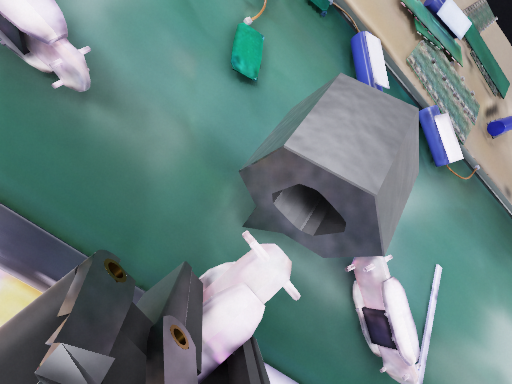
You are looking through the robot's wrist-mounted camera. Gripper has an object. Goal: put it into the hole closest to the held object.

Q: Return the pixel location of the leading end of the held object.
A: (283, 252)
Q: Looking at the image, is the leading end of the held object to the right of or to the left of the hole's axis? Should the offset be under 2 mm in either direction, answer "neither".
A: neither
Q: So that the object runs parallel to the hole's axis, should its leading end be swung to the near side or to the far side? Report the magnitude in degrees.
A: 20° to the far side
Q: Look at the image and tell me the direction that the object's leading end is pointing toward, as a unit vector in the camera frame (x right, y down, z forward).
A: [0.77, -0.63, 0.11]
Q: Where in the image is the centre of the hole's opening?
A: (306, 212)
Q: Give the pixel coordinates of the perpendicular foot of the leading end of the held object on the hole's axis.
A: (281, 252)
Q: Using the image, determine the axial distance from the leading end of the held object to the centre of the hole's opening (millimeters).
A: 23.9
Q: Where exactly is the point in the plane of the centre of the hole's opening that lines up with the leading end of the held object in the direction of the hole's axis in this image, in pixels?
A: (307, 212)
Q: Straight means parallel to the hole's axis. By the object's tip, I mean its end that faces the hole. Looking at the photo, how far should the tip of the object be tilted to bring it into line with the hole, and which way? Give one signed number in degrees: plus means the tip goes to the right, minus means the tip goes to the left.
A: -17°
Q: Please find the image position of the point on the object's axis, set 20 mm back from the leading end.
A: (247, 283)
